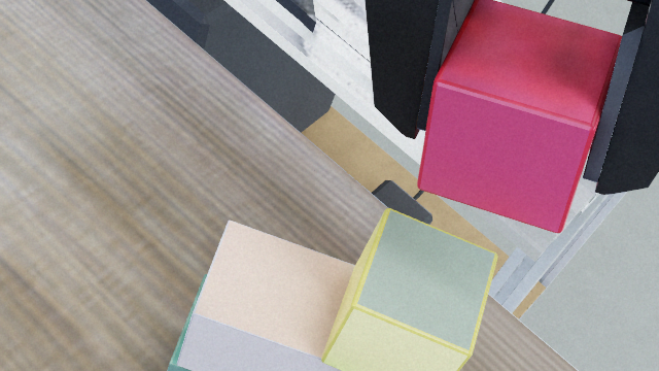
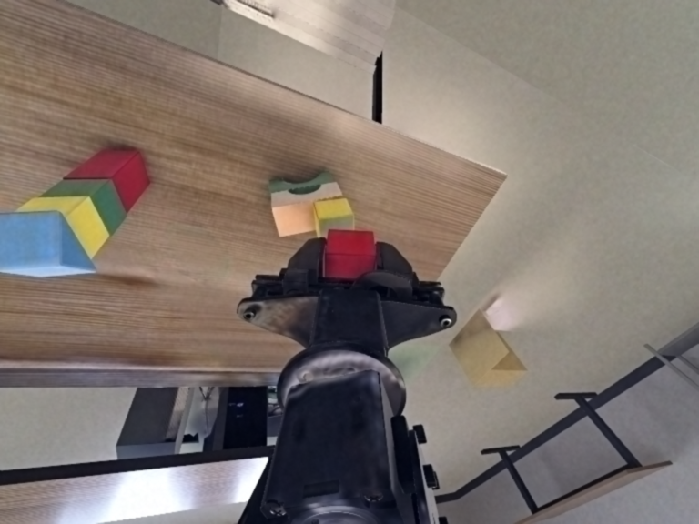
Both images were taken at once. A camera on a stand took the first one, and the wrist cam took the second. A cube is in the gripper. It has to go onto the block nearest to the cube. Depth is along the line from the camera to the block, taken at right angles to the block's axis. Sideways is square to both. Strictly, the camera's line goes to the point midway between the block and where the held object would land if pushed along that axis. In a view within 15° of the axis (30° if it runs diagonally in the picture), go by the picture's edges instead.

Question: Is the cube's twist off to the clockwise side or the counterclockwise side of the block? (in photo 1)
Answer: clockwise
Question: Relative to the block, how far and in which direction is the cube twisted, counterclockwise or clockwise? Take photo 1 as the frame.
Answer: It's twisted 5° clockwise.
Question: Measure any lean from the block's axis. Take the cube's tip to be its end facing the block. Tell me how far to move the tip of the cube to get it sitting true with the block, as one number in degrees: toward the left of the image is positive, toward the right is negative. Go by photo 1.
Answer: 13°
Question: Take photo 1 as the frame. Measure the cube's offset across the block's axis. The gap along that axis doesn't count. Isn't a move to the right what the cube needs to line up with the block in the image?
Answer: No
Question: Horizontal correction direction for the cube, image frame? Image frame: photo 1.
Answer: left
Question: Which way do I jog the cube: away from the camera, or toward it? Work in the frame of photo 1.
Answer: toward
